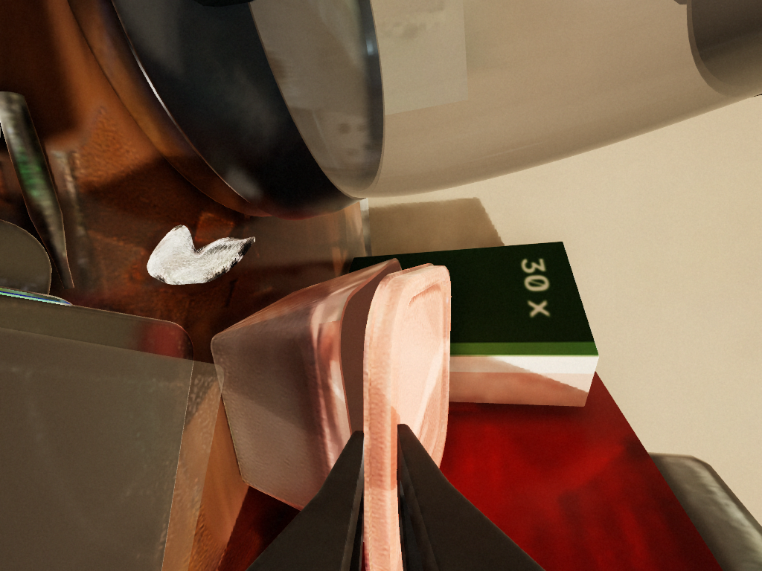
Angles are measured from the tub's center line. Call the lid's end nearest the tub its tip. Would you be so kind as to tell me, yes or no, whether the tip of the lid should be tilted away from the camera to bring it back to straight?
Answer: No
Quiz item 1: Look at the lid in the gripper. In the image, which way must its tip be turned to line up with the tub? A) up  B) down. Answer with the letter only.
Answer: B
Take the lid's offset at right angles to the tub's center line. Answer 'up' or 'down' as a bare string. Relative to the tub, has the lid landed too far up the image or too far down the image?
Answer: down
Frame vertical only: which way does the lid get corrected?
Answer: Toward the top
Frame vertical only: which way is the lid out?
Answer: Toward the bottom
